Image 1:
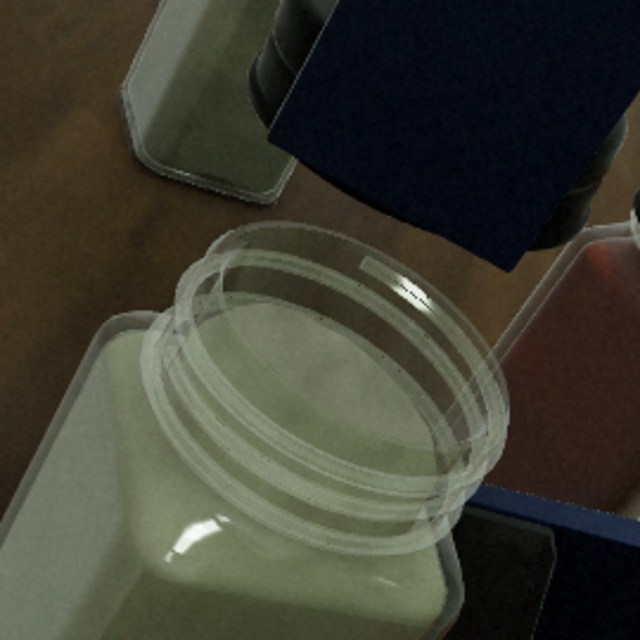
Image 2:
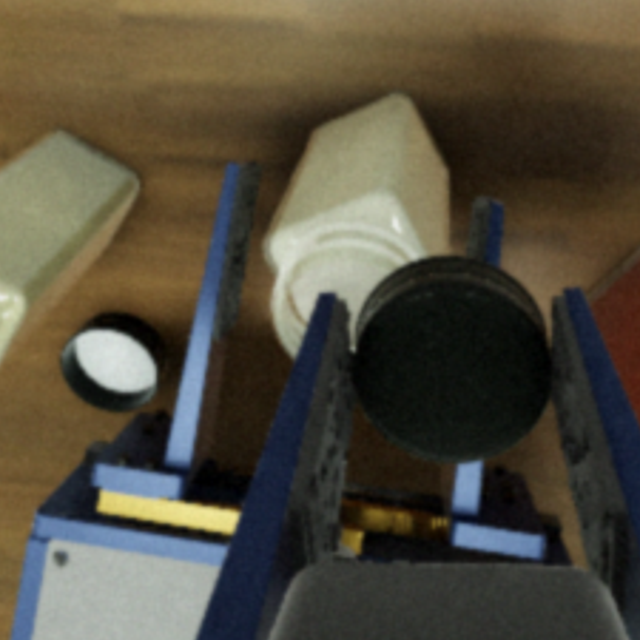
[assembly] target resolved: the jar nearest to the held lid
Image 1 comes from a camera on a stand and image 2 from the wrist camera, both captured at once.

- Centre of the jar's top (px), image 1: (365, 329)
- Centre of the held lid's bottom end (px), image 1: (419, 145)
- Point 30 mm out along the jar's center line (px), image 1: (521, 88)
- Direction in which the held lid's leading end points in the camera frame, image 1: [-0.37, 0.76, 0.54]
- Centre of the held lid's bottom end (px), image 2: (450, 343)
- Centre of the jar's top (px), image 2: (346, 322)
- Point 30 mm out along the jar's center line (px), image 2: (327, 418)
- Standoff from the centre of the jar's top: 10.5 mm
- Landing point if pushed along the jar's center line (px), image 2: (449, 314)
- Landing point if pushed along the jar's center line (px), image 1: (374, 218)
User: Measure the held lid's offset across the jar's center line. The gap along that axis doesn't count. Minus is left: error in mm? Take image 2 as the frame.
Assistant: 23.5 mm
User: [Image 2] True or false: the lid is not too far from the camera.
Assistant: True
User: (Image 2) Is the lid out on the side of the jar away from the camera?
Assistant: No
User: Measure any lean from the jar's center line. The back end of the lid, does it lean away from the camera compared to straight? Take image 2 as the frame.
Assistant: No
